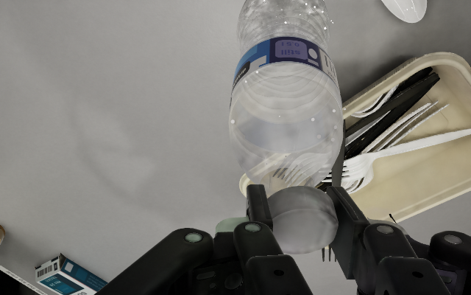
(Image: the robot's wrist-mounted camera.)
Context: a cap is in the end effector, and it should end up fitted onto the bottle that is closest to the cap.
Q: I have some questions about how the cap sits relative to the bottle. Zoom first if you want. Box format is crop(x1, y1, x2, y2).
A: crop(210, 110, 360, 260)
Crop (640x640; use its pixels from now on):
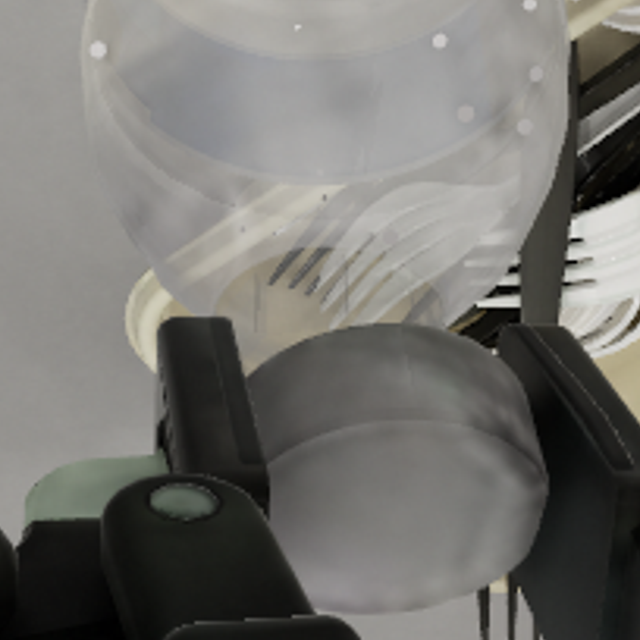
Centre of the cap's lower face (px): x=371, y=423
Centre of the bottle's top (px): x=329, y=393
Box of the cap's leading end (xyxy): [217, 317, 526, 518]
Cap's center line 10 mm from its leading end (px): x=386, y=508
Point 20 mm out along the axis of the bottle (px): x=333, y=556
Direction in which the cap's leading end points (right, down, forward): [-0.02, -0.66, 0.75]
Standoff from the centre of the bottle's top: 10 mm
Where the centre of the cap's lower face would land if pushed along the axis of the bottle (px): x=368, y=349
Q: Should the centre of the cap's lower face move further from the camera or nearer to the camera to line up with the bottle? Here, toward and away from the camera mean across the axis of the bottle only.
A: Further
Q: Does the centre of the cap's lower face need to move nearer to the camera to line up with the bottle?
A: No
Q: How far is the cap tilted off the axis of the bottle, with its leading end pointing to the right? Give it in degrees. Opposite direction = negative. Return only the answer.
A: -5
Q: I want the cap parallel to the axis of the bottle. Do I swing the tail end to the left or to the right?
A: Left
